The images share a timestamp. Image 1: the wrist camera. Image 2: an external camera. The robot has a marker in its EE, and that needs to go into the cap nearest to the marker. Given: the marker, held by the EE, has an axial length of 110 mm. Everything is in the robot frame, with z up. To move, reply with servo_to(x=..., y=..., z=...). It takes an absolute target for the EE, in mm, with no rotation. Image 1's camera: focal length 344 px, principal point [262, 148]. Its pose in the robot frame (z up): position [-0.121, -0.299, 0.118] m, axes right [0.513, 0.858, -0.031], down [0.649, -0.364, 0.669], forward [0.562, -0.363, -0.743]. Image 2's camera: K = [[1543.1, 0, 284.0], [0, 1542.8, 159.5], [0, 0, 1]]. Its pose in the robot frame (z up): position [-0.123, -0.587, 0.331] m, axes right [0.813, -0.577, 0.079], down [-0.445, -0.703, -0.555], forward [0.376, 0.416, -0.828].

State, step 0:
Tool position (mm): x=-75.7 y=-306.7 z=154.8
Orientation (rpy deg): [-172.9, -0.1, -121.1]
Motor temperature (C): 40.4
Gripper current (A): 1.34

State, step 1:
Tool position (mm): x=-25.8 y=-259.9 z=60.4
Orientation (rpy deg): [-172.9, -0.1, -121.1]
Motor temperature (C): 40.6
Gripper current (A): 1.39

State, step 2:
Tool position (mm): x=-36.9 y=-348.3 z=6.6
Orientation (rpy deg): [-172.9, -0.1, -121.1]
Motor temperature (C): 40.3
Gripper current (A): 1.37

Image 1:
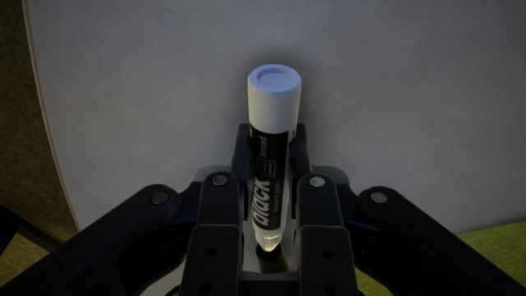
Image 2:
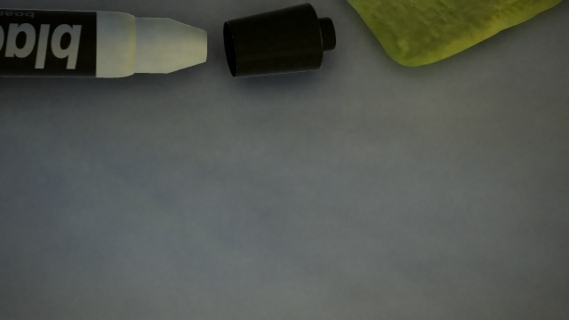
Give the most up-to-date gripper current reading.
1.37 A
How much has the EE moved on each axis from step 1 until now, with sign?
x=-11.1 y=-88.4 z=-53.8
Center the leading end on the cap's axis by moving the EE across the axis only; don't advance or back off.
servo_to(x=-37.3, y=-349.3, z=5.0)
